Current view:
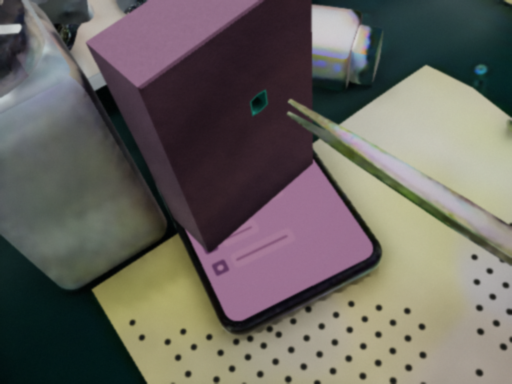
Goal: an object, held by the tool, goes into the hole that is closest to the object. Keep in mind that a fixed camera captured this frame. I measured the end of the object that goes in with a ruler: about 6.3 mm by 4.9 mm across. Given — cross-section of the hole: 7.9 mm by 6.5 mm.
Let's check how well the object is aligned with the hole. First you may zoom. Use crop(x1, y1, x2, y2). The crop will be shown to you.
crop(210, 30, 380, 200)
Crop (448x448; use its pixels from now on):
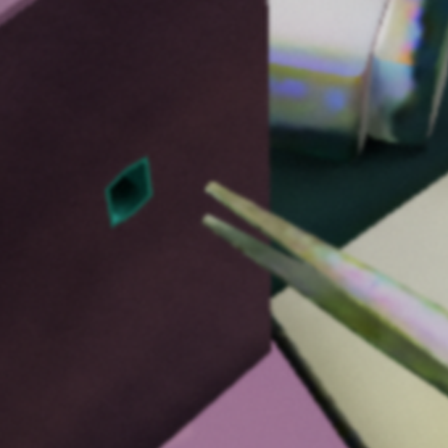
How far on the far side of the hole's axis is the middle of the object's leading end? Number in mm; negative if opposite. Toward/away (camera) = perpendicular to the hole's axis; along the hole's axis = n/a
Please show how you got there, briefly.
Leading end at (206, 202), hole at (129, 192)
Gap along the axis ≈ 12.4 mm
Pushed straight in, it lands at (139, 151)
Its miss has a component of 15.6 px closer to the camera
Scale that way ≈ 3.99 px/mm
Offset = 15.6 / 3.99 = 3.9 mm
=> -3.9
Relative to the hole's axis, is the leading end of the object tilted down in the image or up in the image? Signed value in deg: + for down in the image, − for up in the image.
+4
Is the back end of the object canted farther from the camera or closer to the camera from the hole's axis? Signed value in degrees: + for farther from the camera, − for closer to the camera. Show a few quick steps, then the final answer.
Leading end at (206, 202)
30 mm back along its center line: (402, 324)
If it were straight, that would be at (387, 336)
The difference has a component of 4.5 px farther from the camera
At about 2.81 px/mm, that's 4.5 / 2.81 = 1.6 mm
Its back end leans asin(1.6 / 30) = 3° that way, so its leading end points closer to the camera
=> +3
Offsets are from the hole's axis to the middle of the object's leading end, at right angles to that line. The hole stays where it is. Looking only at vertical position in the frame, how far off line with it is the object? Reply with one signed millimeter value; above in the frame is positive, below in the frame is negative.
+5.0 mm
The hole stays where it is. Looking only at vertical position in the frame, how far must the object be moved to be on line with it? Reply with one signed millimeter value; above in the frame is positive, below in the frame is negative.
-5.0 mm
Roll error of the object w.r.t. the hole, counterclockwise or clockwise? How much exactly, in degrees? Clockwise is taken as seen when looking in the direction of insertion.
clockwise, 12°
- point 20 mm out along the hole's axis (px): (236, 274)
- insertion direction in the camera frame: [-0.68, -0.59, 0.43]
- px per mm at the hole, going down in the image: 7.6
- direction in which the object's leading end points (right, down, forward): [-0.74, -0.54, 0.39]
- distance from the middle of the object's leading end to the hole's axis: 6.3 mm
